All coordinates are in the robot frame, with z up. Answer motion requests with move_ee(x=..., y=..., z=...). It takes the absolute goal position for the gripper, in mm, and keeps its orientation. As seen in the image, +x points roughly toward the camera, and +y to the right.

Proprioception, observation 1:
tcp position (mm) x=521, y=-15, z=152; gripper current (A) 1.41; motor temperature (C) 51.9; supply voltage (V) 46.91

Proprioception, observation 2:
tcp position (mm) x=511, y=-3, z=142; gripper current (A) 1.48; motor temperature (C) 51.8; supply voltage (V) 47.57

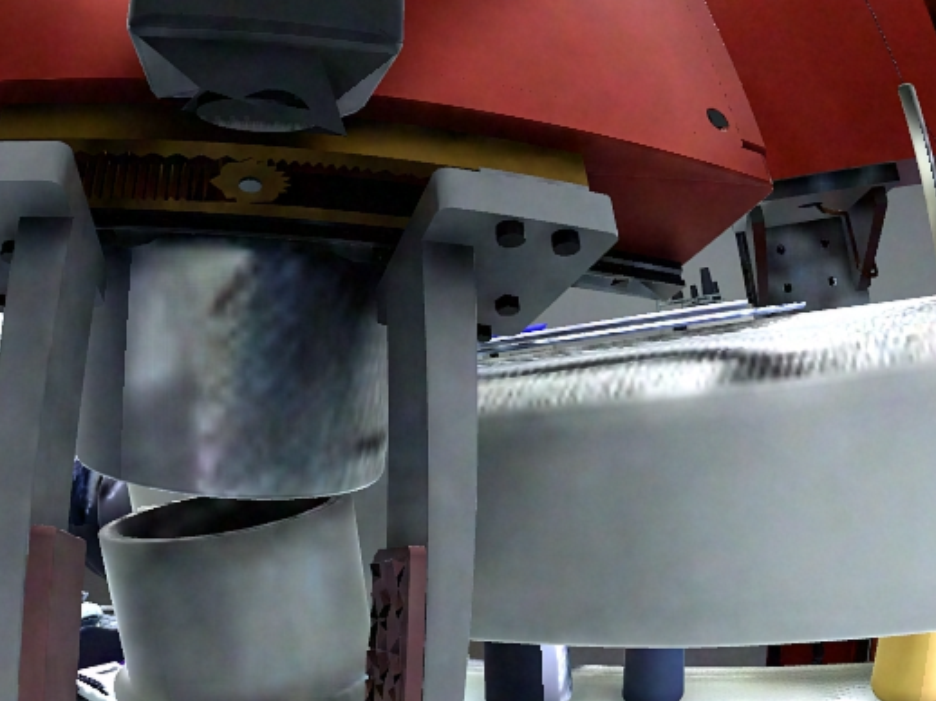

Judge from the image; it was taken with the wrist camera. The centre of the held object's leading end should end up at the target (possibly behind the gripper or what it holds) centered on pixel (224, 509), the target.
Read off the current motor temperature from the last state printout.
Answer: 51.8 C
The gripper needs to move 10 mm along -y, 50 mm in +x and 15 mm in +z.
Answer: move_ee(x=561, y=-13, z=157)
